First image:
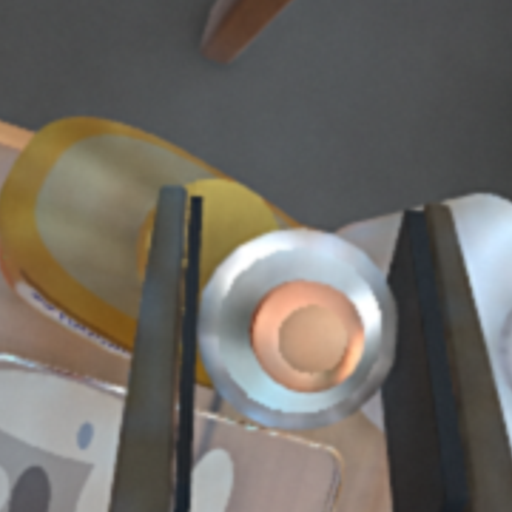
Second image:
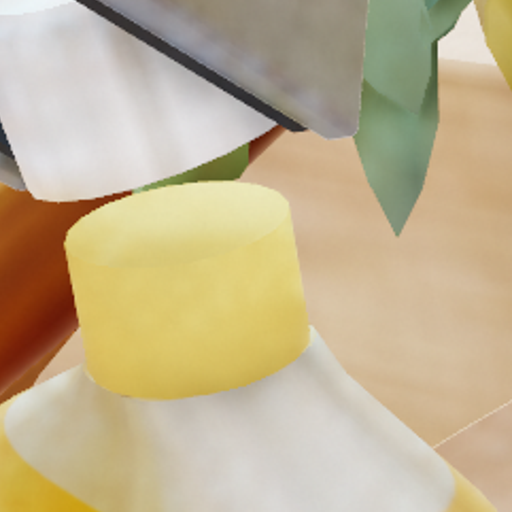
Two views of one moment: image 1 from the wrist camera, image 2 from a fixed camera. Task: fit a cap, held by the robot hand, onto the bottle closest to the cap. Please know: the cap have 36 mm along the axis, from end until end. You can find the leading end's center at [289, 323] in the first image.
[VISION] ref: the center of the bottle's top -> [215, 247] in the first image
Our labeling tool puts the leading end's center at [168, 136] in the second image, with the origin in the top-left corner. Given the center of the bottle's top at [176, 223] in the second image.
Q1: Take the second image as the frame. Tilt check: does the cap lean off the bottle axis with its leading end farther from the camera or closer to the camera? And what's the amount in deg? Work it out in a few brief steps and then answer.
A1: If it were straight, the cap would be seen about 72° from end-on
It's seen about 76° from end-on
Its tail end leans 76 - 72 = 4° farther from the camera, so its leading end points closer to the camera
So: 4 degrees closer

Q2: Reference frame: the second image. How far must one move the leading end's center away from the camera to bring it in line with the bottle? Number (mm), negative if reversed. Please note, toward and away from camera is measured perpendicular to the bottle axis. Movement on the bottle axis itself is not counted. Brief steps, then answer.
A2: The second image: leading end at [168, 136], bottle at [176, 223]
The first image: leading end at [289, 323], bottle at [215, 247]
Let g be the gap along the axis, d the offset away from the second image's camera, and s the offset to the right in the second image
s ≈ 0.8 mm
In the second image it looks 8.9 mm out along the axis: 0.94 g + 0.34 d = 8.9
In the first image it looks 15.5 mm across the axis (down is positive): -0.95 d - 0.3 s = 15.5
Solving: g = 15.5 mm, d = -16.6 mm
So: 16.6

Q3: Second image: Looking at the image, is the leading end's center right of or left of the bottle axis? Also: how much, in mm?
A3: 0.8 mm right

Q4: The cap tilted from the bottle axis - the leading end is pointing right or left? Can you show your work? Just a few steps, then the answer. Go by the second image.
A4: Leading end at [168, 136]
10 mm back along its center line: [134, 47]
If it were straight, that would be at [152, 44]
The difference has a component of 18.1 px left
At about 9.76 px/mm, that's 18.1 / 9.76 = 1.9 mm
Its tail end leans asin(1.9 / 10) = 11° that way, so its leading end points right
So: right
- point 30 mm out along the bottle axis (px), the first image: [256, 237]
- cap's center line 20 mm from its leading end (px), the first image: [300, 331]
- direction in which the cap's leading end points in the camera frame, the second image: [0.36, 0.92, 0.15]
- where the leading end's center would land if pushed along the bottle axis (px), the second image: [193, 276]
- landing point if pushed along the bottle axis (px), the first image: [265, 321]

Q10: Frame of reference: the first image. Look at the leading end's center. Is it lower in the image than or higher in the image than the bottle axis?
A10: lower

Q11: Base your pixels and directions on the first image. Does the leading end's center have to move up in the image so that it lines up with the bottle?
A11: yes

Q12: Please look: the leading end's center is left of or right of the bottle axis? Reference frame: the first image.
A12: right

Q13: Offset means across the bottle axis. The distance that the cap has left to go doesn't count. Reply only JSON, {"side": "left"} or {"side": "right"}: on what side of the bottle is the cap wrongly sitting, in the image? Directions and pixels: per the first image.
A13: {"side": "right"}
